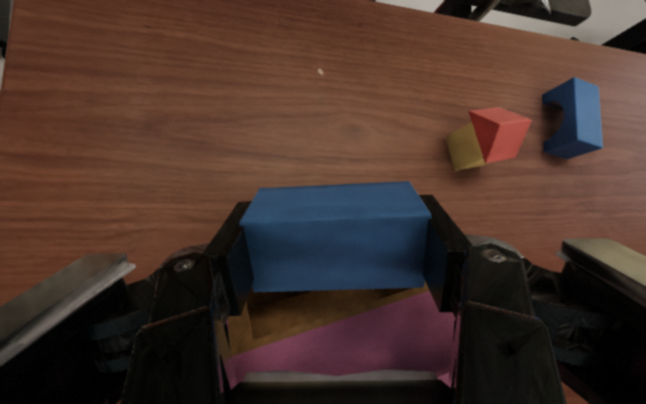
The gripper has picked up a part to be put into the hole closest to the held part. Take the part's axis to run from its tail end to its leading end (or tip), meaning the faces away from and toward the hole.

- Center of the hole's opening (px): (324, 283)
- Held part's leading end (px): (336, 265)
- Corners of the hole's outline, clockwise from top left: (241, 279), (373, 245), (414, 287), (251, 340)
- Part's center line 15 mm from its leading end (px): (335, 232)
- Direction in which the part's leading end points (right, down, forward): [0.06, 0.90, 0.42]
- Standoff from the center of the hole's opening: 10.6 mm
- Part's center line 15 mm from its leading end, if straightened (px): (335, 232)
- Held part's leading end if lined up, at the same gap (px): (323, 262)
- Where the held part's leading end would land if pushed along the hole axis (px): (337, 286)

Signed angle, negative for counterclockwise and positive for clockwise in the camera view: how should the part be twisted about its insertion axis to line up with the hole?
-22°

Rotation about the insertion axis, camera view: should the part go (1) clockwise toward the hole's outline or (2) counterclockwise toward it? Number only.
2

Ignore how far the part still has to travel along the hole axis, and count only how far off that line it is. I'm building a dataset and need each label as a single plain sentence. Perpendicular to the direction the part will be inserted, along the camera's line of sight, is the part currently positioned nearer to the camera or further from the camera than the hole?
It is positioned nearer to the camera.
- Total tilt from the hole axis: 1°
